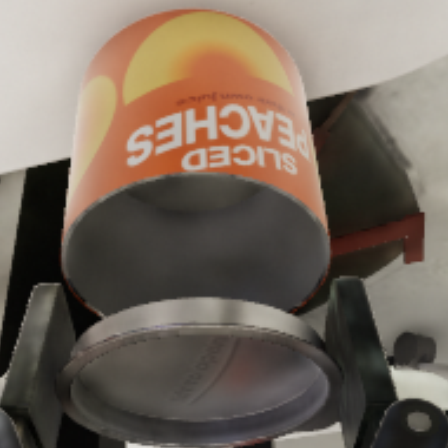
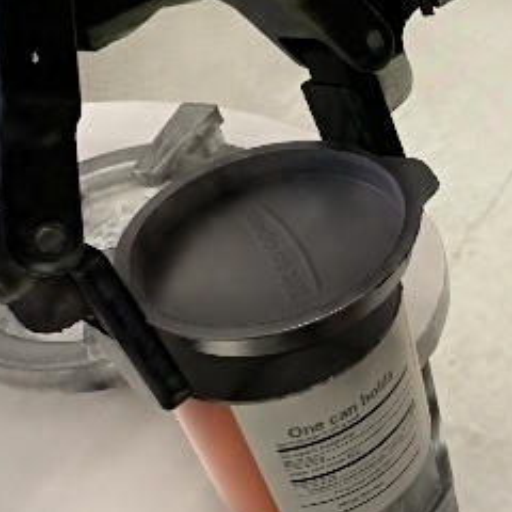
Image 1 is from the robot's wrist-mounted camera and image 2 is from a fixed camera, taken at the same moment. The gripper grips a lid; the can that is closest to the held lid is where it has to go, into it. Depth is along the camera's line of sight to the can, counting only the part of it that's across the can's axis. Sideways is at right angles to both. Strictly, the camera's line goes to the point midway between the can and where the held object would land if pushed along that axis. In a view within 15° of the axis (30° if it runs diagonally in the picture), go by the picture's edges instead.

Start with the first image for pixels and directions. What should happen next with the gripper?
Shift the lid 10.9 mm toward the viewer. Then guide it straight in.
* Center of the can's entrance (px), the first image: (196, 269)
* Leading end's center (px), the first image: (199, 369)
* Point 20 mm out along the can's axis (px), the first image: (198, 341)
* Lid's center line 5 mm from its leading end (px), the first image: (199, 388)
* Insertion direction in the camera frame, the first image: [-0.02, -0.86, 0.51]
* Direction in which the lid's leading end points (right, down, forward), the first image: [-0.02, -0.87, 0.50]
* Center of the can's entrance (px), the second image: (273, 305)
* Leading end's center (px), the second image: (278, 255)
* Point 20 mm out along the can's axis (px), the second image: (249, 241)
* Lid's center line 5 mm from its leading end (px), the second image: (272, 237)
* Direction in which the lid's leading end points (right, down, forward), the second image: [0.10, 0.70, 0.71]
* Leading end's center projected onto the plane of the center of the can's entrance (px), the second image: (301, 323)
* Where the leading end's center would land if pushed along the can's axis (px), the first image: (197, 295)
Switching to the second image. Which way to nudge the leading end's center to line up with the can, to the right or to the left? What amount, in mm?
Left, 4.8 mm
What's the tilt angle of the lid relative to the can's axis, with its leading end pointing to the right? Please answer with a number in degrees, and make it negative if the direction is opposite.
0
